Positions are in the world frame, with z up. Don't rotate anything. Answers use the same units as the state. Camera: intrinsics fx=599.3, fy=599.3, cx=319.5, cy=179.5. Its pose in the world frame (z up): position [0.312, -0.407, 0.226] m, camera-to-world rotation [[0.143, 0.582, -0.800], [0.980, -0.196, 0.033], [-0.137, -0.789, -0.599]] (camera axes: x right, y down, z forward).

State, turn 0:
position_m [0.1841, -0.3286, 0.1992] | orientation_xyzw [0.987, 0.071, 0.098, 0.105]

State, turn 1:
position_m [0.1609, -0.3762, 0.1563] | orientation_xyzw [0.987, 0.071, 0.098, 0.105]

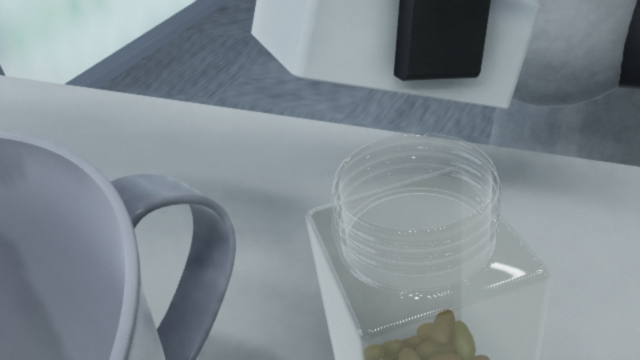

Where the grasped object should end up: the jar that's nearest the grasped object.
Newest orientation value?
[0.987, 0.071, 0.098, 0.105]
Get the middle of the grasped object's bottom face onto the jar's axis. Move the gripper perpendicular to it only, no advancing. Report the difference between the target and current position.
[0.0183, 0.0066, 0.0000]
